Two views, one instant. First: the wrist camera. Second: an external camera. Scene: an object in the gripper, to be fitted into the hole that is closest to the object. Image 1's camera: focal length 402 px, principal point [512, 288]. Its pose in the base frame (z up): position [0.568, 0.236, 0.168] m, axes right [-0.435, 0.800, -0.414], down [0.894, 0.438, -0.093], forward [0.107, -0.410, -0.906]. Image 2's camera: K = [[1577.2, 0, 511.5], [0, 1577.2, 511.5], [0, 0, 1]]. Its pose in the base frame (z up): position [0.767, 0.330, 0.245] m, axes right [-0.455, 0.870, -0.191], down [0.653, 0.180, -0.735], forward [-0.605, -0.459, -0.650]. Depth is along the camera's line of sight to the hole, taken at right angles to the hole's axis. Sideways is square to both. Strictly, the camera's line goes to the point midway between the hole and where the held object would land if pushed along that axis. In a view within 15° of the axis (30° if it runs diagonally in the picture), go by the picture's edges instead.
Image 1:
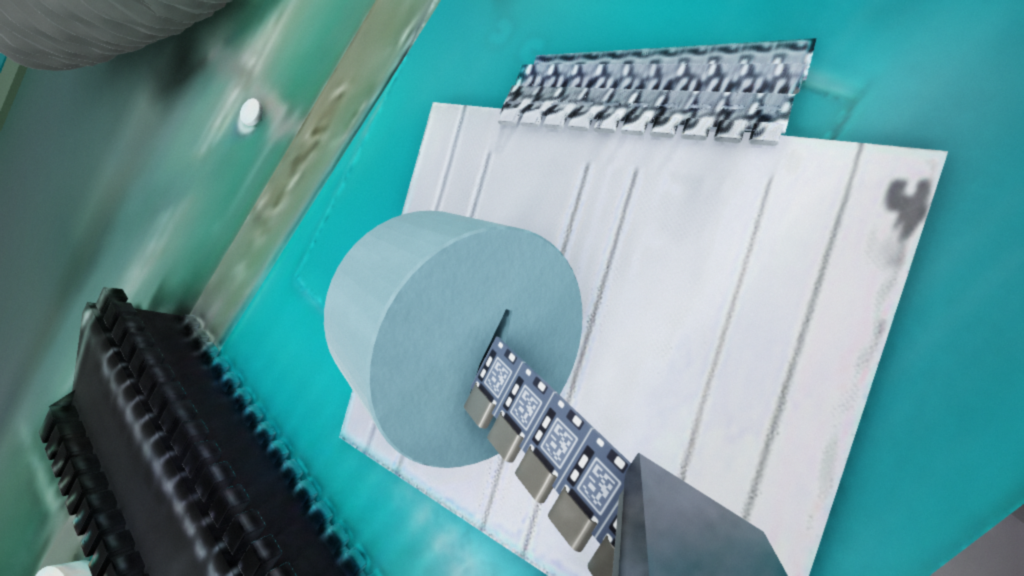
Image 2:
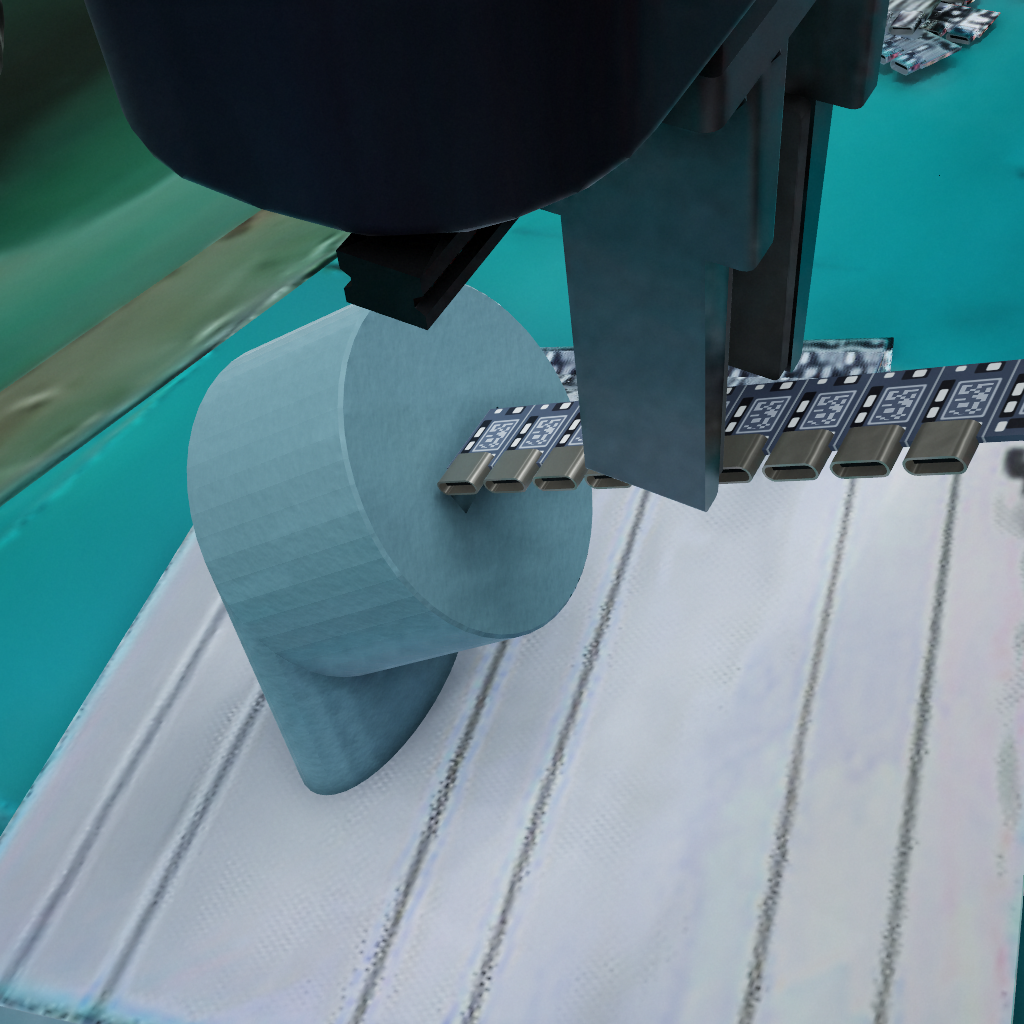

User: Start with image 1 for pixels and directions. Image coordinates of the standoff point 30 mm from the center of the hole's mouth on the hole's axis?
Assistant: [577, 408]
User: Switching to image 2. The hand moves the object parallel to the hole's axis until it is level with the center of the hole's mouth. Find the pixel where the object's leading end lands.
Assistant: [455, 452]
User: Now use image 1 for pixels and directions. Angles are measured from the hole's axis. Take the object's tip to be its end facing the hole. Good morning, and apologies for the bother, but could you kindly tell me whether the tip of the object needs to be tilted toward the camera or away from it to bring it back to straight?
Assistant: Away
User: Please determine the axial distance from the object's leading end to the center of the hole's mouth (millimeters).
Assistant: 2
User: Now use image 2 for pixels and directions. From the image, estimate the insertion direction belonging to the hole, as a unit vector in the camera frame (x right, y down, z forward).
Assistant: [-0.75, 0.23, 0.62]
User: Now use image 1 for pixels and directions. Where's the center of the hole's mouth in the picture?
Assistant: [494, 353]
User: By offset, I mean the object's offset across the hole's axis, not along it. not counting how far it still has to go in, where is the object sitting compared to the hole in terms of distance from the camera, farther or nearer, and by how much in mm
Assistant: nearer, 2 mm
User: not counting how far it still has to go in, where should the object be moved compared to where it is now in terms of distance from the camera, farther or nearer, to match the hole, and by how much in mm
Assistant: farther, 2 mm
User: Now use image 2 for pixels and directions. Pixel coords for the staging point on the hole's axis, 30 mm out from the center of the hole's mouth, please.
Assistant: [613, 406]
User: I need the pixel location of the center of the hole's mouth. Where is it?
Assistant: [478, 453]
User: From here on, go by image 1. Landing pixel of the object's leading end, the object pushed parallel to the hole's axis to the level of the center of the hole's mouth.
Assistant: [476, 366]
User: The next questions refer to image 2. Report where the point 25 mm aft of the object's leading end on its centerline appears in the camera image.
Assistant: [573, 440]
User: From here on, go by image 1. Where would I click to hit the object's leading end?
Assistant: [480, 369]
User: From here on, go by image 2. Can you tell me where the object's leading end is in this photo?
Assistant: [463, 449]
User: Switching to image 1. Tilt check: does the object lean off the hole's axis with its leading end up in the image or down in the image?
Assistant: up
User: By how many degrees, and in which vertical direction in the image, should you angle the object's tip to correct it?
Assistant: 8° down
